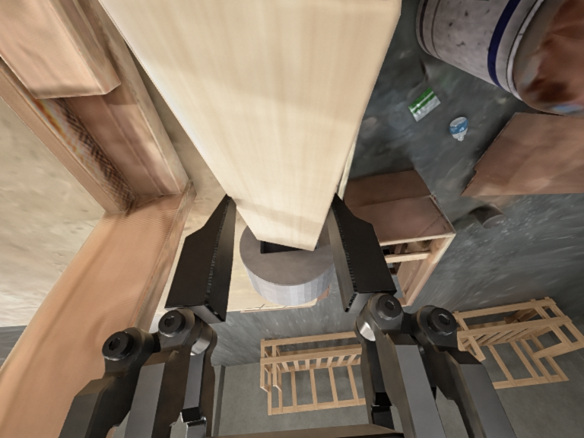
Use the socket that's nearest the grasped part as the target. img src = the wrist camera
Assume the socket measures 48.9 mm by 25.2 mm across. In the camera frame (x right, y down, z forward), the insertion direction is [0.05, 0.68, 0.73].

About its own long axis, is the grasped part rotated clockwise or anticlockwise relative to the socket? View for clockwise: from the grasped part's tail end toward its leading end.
Clockwise
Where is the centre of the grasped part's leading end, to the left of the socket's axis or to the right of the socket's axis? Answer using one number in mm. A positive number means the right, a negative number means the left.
-0.2
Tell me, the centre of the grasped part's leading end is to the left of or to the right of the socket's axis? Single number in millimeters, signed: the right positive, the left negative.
-0.2
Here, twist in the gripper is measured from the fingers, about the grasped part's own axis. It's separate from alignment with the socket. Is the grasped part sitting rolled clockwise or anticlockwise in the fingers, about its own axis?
Clockwise
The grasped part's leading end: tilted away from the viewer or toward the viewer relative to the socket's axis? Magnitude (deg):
Away, 23 deg
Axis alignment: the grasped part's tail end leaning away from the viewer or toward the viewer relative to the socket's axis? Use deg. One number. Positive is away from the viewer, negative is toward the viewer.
-23
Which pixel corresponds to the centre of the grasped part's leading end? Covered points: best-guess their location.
(288, 231)
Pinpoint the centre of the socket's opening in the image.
(288, 239)
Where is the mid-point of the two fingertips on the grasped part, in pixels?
(279, 188)
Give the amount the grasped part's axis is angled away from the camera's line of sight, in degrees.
17 deg
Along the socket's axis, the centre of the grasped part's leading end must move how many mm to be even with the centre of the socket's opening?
9.7 mm
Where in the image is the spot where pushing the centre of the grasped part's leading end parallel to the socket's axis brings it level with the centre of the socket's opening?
(288, 239)
